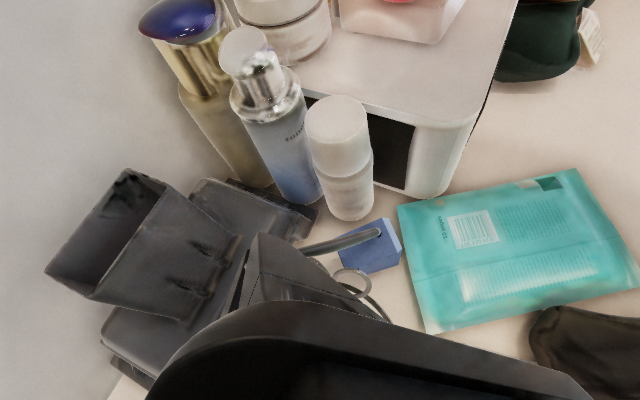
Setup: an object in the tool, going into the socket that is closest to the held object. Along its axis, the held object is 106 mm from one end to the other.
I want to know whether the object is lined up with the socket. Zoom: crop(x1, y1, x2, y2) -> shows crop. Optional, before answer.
crop(310, 160, 410, 260)
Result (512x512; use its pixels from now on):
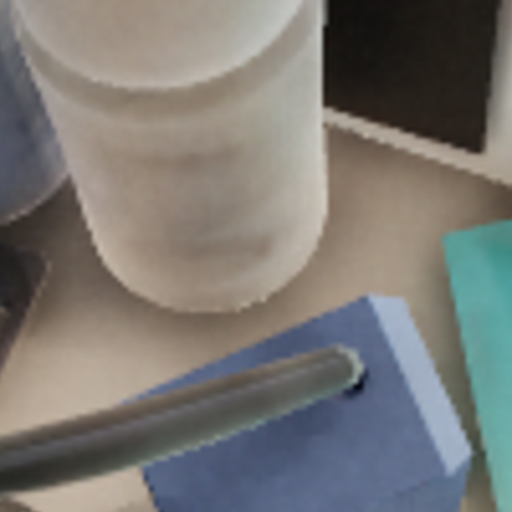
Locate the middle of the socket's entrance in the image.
(337, 374)
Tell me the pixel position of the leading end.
(338, 367)
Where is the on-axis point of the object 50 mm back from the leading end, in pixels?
(140, 422)
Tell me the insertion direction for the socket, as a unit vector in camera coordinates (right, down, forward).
[0.32, 0.07, 0.95]
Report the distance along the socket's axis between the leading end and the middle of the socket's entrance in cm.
Can't tell exactly when looking along the axis: probably 0.00 to 1.10 cm. A side view would settle it.
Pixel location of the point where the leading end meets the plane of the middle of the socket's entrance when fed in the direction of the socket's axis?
(349, 365)
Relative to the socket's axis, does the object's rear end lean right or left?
Left
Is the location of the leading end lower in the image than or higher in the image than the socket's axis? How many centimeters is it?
Higher, 0.10 cm
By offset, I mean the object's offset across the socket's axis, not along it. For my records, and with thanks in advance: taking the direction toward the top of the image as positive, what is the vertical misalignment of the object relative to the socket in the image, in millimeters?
+1.0 mm
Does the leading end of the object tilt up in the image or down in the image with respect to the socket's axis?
Up
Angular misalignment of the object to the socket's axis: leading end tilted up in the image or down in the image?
Up
